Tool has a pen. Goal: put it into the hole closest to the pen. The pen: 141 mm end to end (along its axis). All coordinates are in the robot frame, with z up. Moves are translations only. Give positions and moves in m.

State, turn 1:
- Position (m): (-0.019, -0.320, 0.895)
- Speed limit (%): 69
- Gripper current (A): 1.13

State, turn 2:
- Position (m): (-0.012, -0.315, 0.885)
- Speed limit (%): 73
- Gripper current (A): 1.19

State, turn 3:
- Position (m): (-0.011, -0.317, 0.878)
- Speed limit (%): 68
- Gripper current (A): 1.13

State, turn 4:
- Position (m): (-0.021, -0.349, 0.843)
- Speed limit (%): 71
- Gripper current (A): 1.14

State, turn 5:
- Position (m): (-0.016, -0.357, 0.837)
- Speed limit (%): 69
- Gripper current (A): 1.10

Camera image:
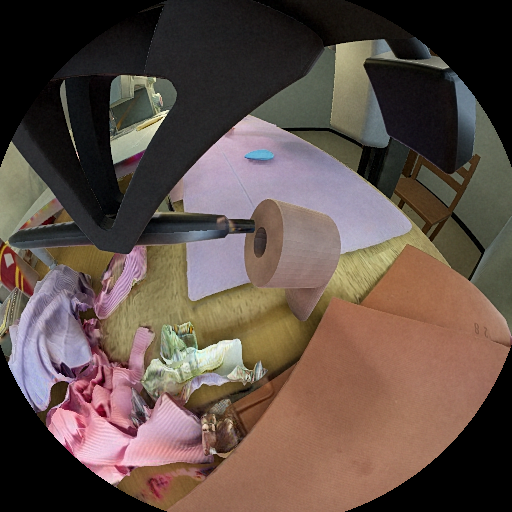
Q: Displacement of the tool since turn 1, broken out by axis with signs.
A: (0.003, -0.037, -0.058)
